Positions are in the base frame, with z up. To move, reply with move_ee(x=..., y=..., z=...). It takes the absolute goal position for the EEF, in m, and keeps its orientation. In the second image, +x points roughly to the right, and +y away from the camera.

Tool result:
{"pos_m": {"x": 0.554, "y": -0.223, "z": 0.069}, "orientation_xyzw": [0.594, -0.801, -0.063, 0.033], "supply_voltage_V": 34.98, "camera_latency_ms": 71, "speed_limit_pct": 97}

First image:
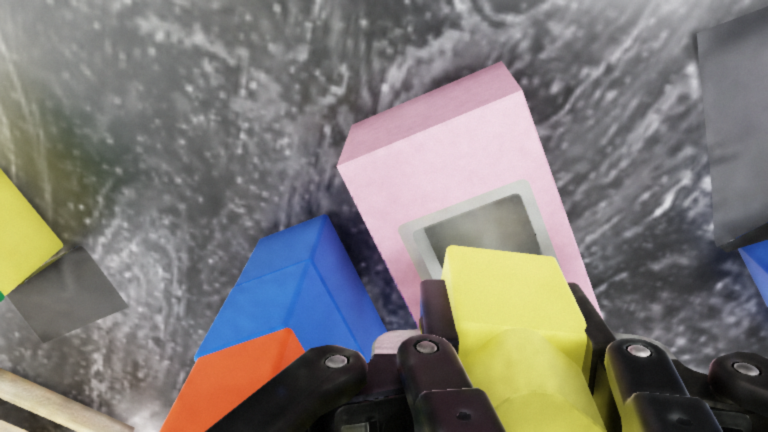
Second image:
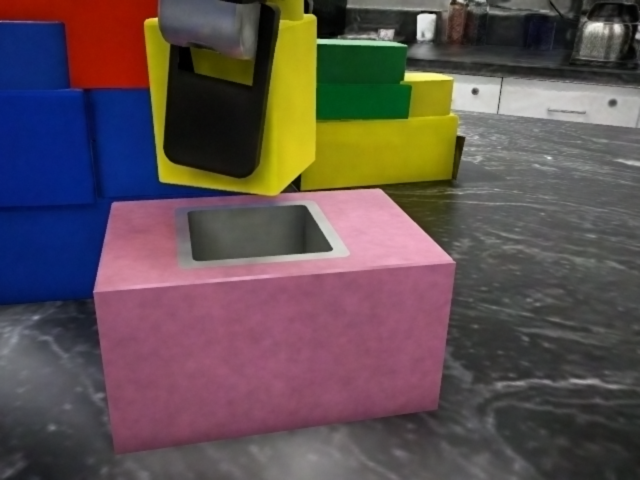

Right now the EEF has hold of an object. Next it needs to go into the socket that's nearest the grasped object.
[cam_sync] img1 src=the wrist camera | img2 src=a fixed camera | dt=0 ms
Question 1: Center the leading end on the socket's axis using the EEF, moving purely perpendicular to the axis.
move_ee(x=0.557, y=-0.223, z=0.069)
